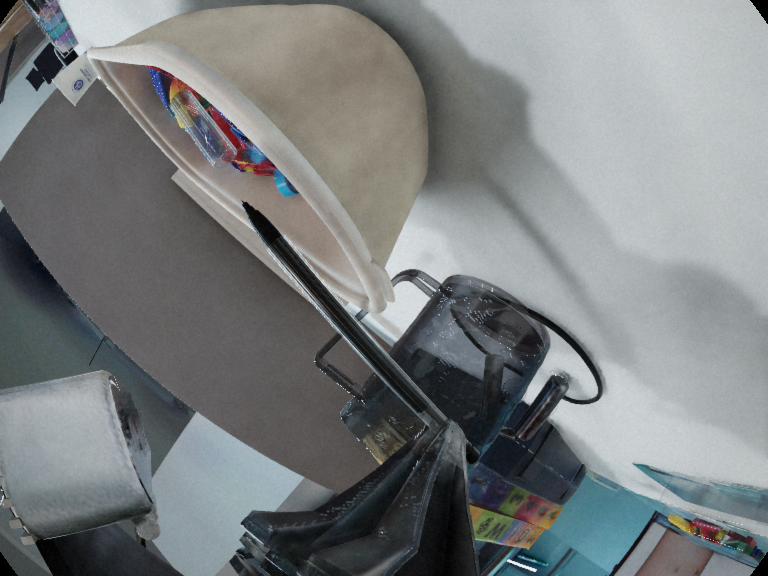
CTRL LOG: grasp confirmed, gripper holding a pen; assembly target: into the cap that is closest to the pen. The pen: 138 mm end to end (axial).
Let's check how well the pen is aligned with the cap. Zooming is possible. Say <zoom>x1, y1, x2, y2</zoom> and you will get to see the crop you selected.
<zoom>150, 100, 300, 250</zoom>
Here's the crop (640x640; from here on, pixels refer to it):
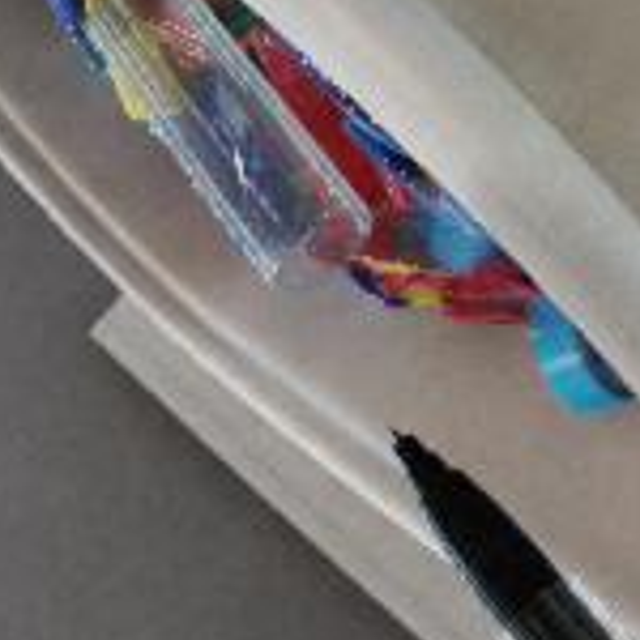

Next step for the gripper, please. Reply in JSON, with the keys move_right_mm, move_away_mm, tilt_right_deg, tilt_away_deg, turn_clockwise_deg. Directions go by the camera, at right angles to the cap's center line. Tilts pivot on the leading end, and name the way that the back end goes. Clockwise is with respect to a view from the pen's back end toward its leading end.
{"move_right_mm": 4.4, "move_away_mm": 0.0, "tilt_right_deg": -1, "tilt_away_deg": 0, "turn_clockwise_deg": 0}

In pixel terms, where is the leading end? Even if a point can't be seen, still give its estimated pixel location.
[388, 424]

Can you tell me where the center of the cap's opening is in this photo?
[323, 251]

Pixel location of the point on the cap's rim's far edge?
[334, 268]

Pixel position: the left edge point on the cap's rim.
[284, 283]

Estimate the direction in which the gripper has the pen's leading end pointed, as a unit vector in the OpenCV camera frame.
[-0.63, -0.75, -0.17]

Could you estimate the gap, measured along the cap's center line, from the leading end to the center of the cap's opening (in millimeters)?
16.2 mm

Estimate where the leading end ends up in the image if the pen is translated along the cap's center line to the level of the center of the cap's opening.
[281, 285]
